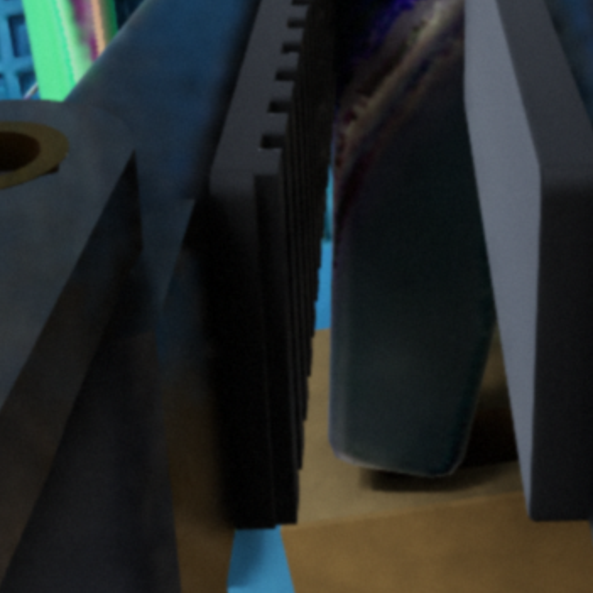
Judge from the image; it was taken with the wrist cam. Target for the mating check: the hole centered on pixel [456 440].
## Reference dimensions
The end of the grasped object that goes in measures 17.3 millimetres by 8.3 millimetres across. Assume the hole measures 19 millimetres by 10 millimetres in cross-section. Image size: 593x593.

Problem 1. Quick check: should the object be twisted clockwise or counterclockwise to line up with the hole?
counterclockwise

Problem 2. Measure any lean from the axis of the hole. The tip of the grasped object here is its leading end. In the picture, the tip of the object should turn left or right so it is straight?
right

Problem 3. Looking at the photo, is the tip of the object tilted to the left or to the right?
To the left.

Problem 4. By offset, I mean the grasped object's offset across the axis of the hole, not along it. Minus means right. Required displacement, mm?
-5.4 mm

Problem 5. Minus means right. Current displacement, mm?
5.4 mm

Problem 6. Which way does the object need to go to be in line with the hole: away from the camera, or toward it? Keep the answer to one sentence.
It needs to go away from the camera.

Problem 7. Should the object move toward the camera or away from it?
away
